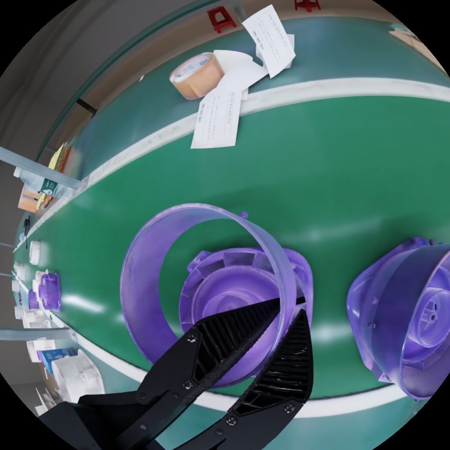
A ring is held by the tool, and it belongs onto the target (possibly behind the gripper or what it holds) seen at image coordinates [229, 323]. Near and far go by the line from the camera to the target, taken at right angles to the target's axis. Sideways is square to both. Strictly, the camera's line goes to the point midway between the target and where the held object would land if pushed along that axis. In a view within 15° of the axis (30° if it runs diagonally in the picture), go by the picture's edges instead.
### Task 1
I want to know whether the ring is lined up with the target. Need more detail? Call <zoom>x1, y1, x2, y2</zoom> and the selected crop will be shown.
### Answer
<zoom>100, 180, 350, 430</zoom>
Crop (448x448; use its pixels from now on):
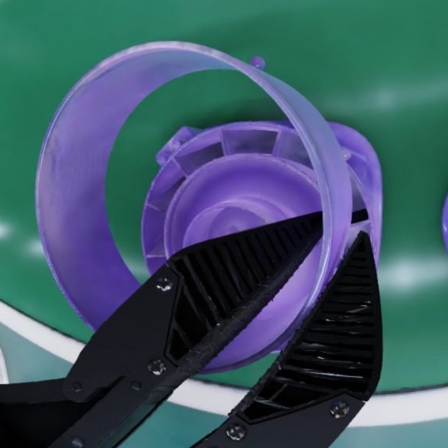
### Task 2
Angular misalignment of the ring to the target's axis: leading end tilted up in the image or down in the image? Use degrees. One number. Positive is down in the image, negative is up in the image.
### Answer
-0.8
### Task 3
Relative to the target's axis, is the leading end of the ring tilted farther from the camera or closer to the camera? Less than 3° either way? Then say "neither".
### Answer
neither
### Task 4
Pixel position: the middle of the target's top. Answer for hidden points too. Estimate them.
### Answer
x=231, y=256
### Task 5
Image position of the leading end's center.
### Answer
x=206, y=201
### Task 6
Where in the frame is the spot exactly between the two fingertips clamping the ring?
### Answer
x=345, y=226
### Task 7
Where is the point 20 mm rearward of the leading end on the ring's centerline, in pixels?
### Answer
x=185, y=207
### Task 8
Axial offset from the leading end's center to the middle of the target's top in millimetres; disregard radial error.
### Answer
1 mm
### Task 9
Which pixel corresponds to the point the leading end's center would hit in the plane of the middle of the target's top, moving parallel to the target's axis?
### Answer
x=207, y=201
